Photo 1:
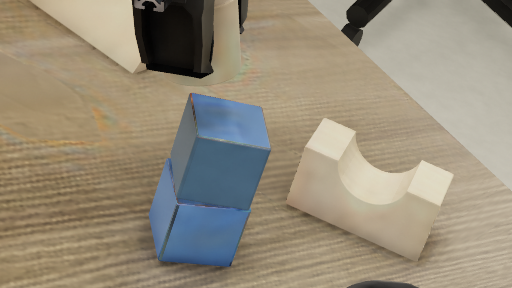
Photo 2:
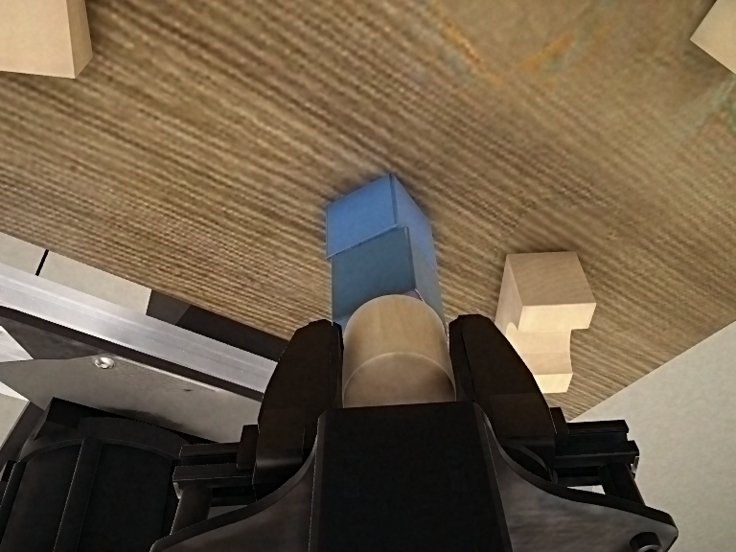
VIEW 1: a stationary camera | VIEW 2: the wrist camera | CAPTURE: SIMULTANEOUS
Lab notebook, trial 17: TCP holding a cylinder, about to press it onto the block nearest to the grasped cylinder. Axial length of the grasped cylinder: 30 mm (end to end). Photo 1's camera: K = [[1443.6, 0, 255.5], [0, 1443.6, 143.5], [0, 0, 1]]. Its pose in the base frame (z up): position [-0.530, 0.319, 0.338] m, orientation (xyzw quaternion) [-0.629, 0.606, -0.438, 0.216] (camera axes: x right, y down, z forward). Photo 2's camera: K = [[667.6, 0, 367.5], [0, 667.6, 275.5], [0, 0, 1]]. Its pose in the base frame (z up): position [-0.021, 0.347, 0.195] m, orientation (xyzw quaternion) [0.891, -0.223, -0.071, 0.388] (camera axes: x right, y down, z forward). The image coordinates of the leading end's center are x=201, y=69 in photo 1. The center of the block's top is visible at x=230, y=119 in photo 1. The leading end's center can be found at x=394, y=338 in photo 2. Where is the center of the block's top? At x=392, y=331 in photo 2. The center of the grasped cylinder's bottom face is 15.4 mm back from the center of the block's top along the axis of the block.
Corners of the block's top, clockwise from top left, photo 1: x=189, y=91, x=262, y=105, x=272, y=149, x=195, y=135
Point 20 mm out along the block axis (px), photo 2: x=396, y=383
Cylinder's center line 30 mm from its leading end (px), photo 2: x=399, y=401
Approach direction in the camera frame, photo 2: [-0.05, -0.72, 0.69]
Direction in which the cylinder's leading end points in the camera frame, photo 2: [-0.01, -0.45, 0.89]
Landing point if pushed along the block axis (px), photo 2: x=390, y=298
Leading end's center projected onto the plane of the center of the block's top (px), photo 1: x=190, y=103
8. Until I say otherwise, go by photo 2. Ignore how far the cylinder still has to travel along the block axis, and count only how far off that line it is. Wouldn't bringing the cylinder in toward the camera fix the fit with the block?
No
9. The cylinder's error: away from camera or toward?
Toward the camera.
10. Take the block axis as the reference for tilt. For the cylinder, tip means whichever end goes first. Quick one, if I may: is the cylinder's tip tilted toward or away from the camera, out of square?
Away
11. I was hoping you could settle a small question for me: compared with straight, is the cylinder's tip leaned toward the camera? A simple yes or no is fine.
No
